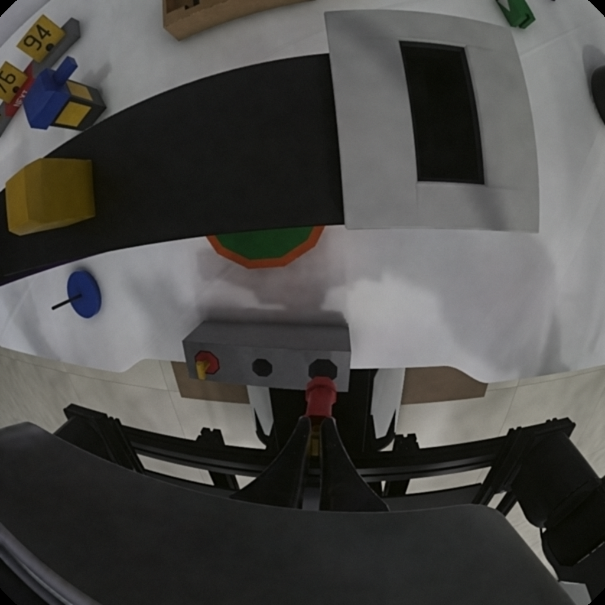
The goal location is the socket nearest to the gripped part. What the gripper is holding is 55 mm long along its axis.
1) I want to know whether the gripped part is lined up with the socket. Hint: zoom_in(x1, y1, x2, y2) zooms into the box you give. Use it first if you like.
zoom_in(240, 290, 420, 470)
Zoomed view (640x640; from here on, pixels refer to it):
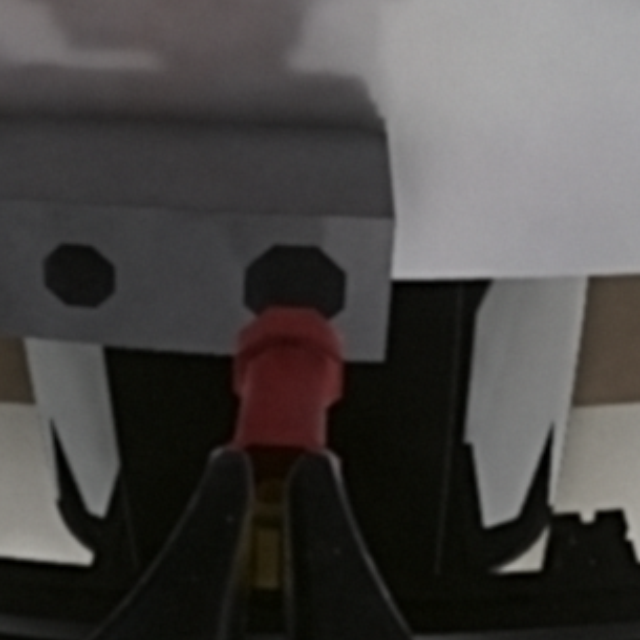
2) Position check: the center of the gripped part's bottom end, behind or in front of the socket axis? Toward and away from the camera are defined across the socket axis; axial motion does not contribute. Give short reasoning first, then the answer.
Leading end at (290, 348), socket at (294, 289)
Gap along the axis ≈ 26.3 mm
Pushed straight in, it lands at (297, 275)
Its miss has a component of 14.3 px toward the viewer
Scale that way ≈ 4.05 px/mm
Offset = 14.3 / 4.05 = 3.5 mm
=> in front
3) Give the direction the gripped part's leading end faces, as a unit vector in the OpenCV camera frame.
[0.12, -0.29, 0.95]
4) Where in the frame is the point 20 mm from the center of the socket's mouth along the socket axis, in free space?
(289, 344)
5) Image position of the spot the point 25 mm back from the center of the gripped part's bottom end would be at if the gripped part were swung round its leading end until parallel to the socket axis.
(282, 435)
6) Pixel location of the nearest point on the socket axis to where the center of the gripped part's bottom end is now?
(287, 363)
